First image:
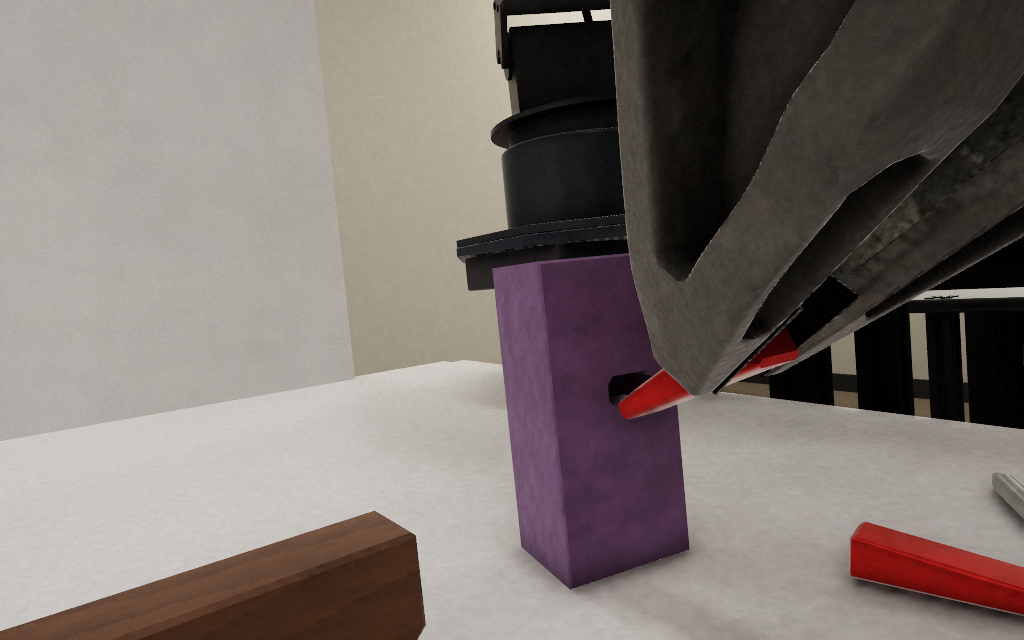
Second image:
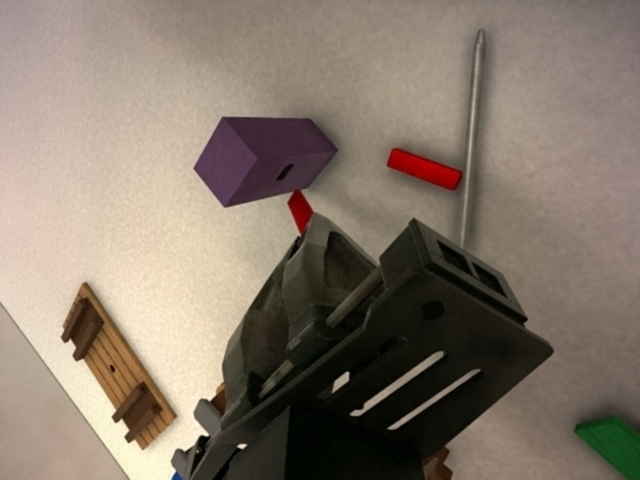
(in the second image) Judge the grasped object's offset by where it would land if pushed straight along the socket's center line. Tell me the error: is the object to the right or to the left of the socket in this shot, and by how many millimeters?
To the left, 5.2 millimeters
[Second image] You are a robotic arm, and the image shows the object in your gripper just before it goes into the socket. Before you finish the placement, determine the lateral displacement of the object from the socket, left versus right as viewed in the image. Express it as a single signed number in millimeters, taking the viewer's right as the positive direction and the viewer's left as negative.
-5.2 mm
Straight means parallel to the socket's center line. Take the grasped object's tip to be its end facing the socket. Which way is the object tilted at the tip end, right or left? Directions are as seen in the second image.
Right
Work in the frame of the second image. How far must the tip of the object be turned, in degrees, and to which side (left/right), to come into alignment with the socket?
9 degrees, left
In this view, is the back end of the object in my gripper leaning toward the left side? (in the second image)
Yes
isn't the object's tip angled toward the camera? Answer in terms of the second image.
no
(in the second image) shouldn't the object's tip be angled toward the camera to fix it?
yes
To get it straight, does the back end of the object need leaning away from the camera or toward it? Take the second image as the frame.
Away from the camera
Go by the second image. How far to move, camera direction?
5.2 mm toward the camera.
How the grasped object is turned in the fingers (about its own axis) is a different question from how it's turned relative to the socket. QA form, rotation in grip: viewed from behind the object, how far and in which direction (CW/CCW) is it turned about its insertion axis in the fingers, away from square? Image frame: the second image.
4° CCW
